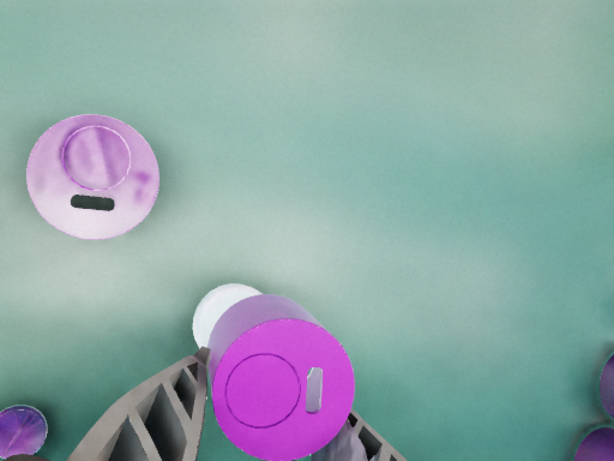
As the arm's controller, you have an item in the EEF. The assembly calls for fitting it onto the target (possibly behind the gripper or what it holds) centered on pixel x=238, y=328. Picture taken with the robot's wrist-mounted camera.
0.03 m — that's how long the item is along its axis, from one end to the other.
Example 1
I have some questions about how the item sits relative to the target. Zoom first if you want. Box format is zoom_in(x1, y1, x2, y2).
zoom_in(130, 240, 330, 440)
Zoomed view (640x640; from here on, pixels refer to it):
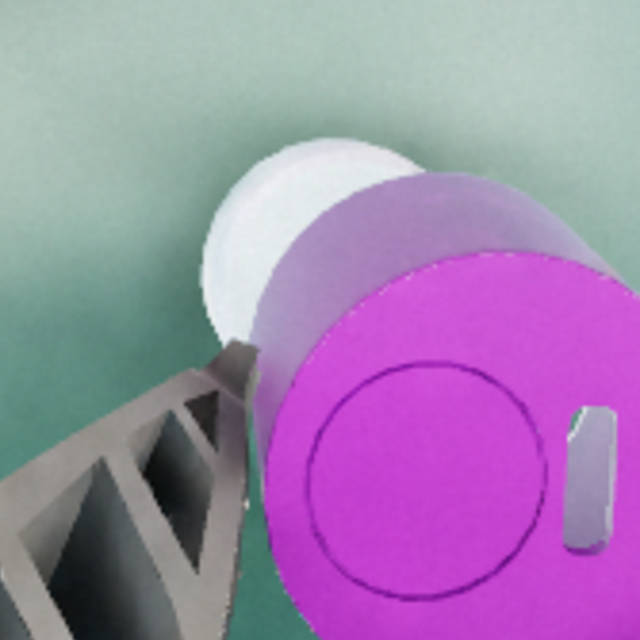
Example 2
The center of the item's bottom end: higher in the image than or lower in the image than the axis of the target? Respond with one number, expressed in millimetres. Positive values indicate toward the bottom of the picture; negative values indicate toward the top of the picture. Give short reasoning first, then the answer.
Leading end at [433, 353], target at [349, 280]
Gap along the axis ≈ 23.0 mm
Pushed straight on, it lands at [363, 296]
Its miss has a component of 16.6 px toward the bottom of the picture
Scale that way ≈ 11.6 px/mm
Offset = 16.6 / 11.6 = 1.4 mm
=> 1.4
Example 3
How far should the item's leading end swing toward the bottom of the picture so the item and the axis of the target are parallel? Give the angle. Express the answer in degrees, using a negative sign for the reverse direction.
2
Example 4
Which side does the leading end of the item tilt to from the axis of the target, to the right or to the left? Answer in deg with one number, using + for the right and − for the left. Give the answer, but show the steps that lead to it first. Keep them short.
Leading end at [433, 353]
30 mm back along its center line: [497, 481]
If it were straight, that would be at [565, 459]
The difference has a component of 66.7 px to the left
At about 16.11 px/mm, that's 66.7 / 16.11 = 4.1 mm
Its back end leans asin(4.1 / 30) = 8° that way, so its leading end points to the right
=> 8
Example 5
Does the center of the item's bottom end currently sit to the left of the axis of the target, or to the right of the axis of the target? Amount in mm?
1.2 mm right
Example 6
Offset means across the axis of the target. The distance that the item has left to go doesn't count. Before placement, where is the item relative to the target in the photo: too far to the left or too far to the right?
It's too far to the right.
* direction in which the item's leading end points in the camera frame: [-0.20, -0.05, 0.98]
